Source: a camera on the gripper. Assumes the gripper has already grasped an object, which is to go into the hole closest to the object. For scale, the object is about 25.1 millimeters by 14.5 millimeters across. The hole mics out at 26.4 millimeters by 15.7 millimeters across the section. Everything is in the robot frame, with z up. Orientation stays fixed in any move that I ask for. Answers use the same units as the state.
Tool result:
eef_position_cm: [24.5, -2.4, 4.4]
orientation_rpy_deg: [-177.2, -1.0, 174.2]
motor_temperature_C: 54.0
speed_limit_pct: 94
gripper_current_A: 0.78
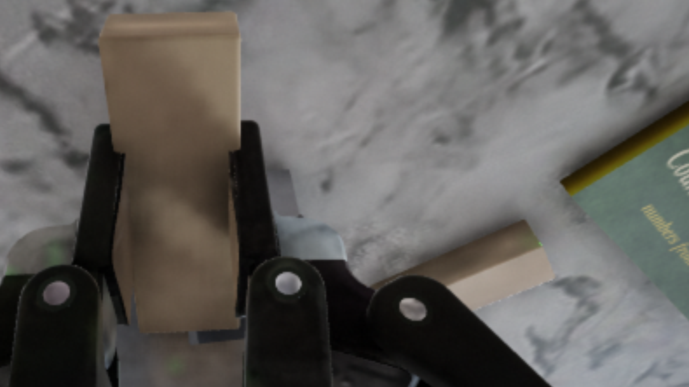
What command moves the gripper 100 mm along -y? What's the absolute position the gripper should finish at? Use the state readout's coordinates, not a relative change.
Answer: [24.5, -12.4, 4.4]
